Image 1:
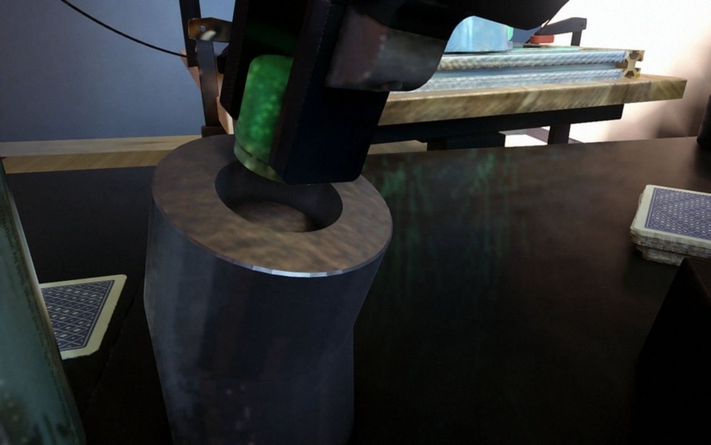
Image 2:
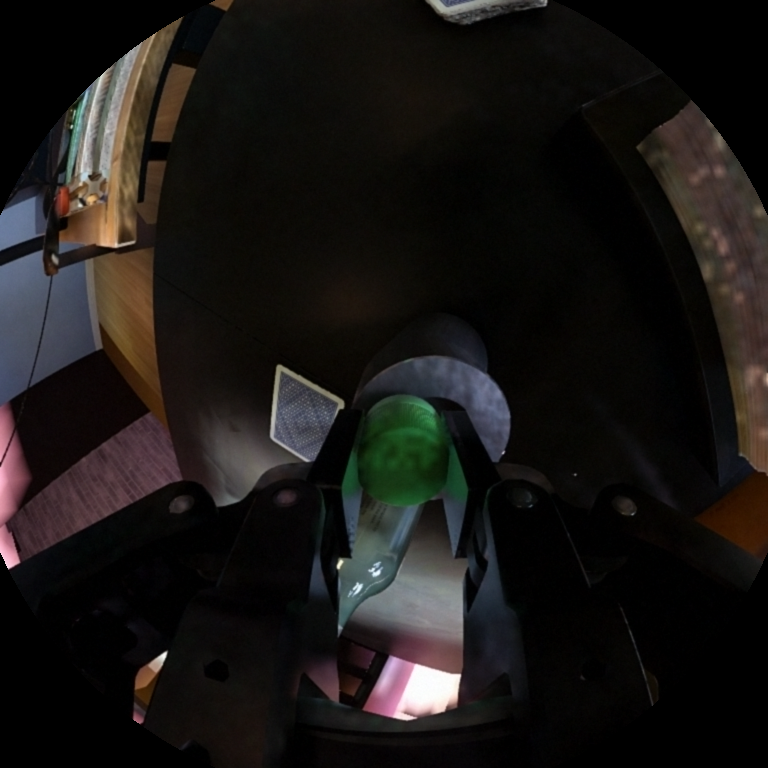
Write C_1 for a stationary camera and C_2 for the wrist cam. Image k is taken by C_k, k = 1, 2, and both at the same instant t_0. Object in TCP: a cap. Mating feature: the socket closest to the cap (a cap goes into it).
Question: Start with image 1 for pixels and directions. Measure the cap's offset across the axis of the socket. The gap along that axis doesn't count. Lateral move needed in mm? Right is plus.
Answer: 1.4 mm
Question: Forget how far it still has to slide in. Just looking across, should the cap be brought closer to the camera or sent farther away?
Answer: closer
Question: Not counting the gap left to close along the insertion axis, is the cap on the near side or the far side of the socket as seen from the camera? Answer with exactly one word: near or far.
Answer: far
